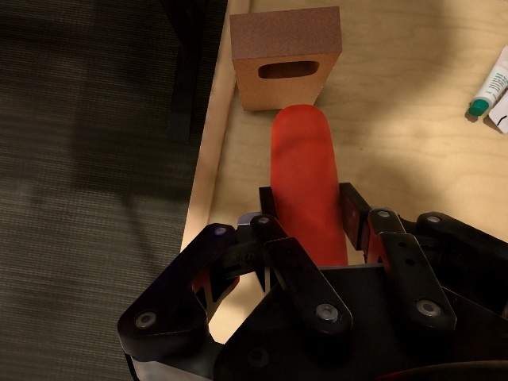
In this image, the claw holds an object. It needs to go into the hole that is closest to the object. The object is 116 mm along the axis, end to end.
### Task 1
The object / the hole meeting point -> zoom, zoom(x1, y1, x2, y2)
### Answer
zoom(130, 50, 420, 340)
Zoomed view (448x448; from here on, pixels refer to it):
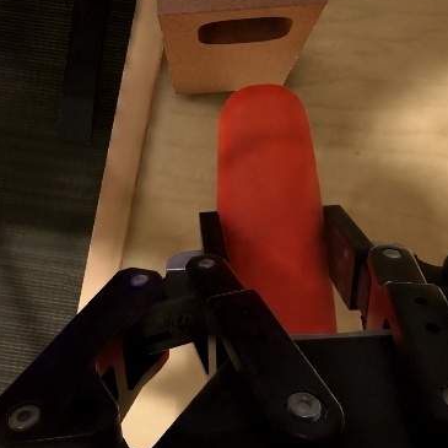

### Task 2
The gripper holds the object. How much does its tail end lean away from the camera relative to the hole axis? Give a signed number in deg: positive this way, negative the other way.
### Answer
-3
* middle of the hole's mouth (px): (244, 31)
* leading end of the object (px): (259, 88)

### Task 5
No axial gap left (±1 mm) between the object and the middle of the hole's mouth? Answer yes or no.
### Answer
no
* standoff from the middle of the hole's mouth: 21.3 mm
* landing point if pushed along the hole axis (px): (255, 33)
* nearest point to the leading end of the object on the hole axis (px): (248, 87)
